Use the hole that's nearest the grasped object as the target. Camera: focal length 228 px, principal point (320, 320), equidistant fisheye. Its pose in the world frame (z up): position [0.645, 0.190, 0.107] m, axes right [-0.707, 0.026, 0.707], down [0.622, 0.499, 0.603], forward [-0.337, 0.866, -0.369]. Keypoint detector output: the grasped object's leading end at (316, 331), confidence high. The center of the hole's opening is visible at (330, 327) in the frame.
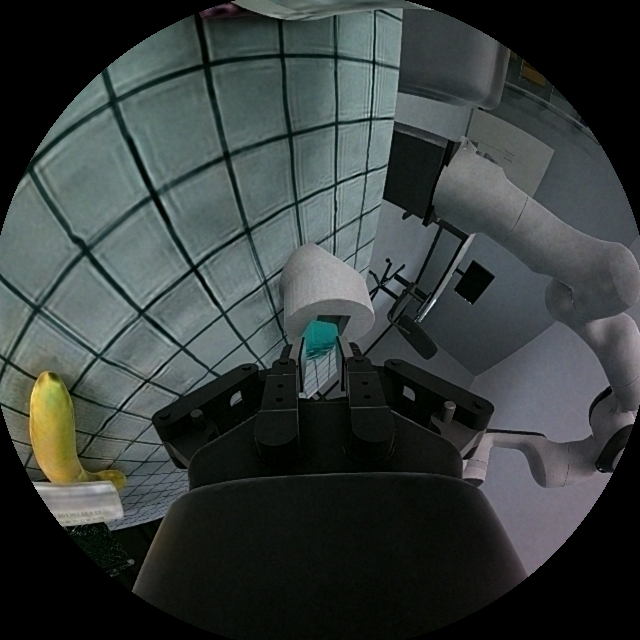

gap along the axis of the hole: 0.4 mm

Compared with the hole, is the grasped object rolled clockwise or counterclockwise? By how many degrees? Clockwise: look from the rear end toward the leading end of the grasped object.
clockwise, 13 degrees

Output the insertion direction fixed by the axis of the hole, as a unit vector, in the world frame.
[-0.64, 0.05, -0.77]
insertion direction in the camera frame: [-0.09, -0.83, 0.55]

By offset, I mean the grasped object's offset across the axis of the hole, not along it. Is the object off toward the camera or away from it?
away
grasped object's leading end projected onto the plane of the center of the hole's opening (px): (316, 331)

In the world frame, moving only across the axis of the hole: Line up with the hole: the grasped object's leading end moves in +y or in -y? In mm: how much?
-y, 3.8 mm
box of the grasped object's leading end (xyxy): [298, 319, 336, 342]

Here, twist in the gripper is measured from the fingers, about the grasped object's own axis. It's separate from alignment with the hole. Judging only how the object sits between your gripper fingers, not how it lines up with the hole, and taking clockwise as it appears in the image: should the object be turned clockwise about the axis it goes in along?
No

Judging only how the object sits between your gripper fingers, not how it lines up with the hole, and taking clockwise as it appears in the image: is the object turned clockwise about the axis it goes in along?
Yes
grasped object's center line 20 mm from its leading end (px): (318, 355)

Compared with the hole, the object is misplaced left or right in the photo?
Left

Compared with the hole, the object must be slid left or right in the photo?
Right
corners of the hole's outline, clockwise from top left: (317, 314), (351, 315), (340, 337), (311, 337)
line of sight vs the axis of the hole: 59 degrees

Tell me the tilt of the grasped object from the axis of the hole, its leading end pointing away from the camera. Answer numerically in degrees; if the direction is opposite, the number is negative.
+1
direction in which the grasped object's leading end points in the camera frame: [-0.08, -0.82, 0.56]
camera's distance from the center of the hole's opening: 16.9 cm

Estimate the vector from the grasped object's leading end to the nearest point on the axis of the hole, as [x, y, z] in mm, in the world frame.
[-7.9, -3.8, 6.3]

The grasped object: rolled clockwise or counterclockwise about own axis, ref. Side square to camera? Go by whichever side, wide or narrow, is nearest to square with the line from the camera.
clockwise
